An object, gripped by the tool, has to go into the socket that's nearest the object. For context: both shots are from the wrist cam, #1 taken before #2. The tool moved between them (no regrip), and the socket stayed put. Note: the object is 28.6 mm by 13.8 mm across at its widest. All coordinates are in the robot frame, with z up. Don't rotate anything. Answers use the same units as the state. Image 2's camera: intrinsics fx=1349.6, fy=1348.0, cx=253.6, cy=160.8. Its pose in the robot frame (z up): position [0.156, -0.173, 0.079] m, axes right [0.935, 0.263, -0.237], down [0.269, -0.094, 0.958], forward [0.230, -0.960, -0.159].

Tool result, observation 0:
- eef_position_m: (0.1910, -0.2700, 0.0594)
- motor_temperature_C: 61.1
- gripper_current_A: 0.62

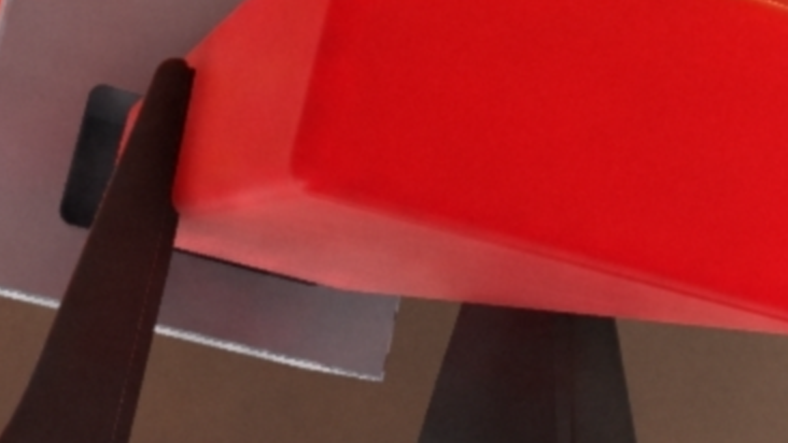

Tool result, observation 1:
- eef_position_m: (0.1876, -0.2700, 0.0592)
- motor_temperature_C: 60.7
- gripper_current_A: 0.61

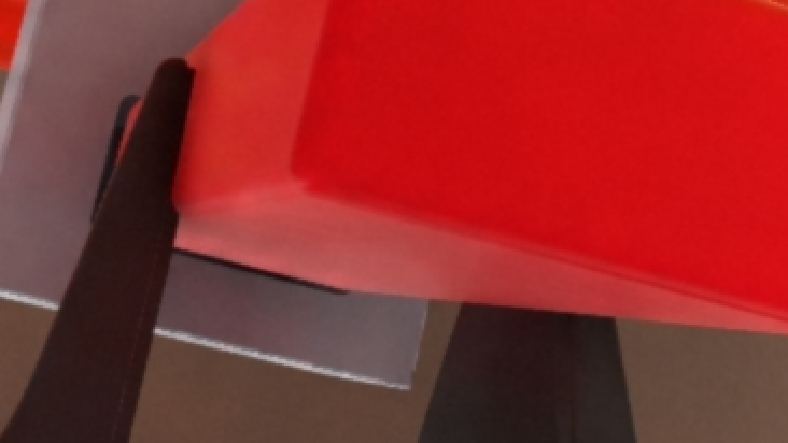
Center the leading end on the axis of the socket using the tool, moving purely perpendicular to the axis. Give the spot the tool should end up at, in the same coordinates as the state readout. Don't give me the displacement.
(0.1875, -0.2700, 0.0589)
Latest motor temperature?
60.7 C
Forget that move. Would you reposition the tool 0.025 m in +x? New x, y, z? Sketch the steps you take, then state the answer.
Now at (0.1876, -0.2700, 0.0592)
Move by (0.0250, 0.0000, 0.0000)
x: 0.1876 + 0.0250 = 0.2126
y: -0.2700 + 0.0000 = -0.2700
z: 0.0592 + 0.0000 = 0.0592
Answer: (0.2126, -0.2700, 0.0592)
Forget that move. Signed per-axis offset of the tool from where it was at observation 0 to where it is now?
(-0.0034, 0.0000, -0.0002)
